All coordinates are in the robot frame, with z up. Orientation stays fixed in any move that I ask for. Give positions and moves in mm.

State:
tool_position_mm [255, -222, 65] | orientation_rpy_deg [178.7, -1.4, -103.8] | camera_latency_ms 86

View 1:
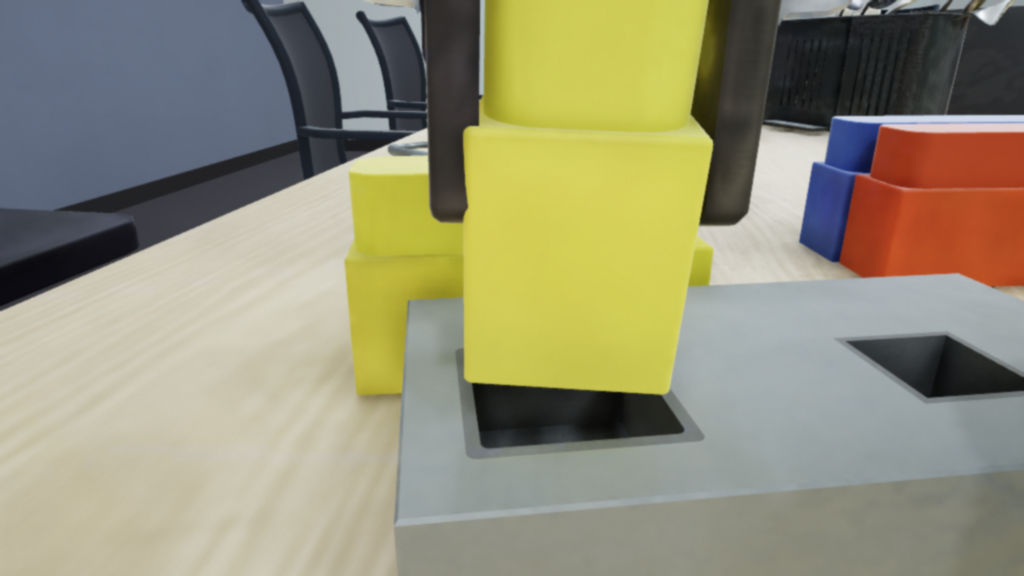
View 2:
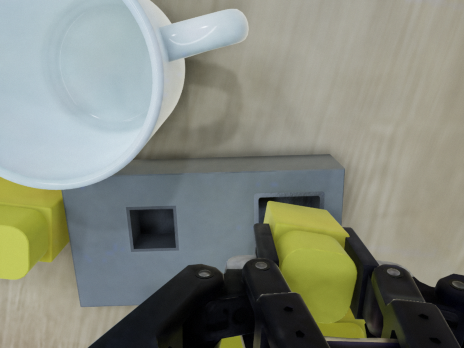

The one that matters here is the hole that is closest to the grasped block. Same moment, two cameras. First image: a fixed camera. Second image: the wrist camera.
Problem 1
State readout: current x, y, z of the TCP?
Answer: [255, -222, 65]
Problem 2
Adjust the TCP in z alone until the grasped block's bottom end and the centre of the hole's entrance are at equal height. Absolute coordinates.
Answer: [255, -222, 55]
